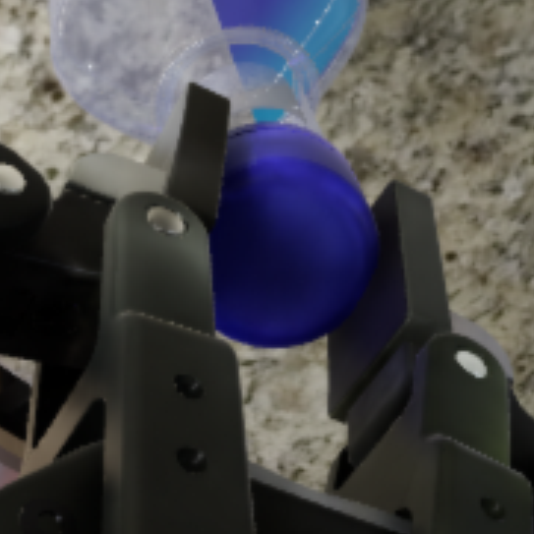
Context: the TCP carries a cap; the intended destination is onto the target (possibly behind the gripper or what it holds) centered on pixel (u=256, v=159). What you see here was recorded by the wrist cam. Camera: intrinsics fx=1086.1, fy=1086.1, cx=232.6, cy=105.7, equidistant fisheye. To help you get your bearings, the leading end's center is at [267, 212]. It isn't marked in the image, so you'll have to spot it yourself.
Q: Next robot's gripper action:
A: Tilt the cap's tail end 19° further from the camera, pivoting on its leading end. Move the cap 1.2 mm to the right and 3.8 mm further from the camera. Then push it straight on.
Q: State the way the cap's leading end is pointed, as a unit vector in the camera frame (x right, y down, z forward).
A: [-0.06, -0.24, 0.97]
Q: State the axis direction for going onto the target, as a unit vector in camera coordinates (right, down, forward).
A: [-0.17, -0.52, 0.84]
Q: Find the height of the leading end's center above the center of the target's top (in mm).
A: 19.9 mm
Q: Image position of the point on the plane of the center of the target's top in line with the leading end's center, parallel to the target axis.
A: [245, 145]
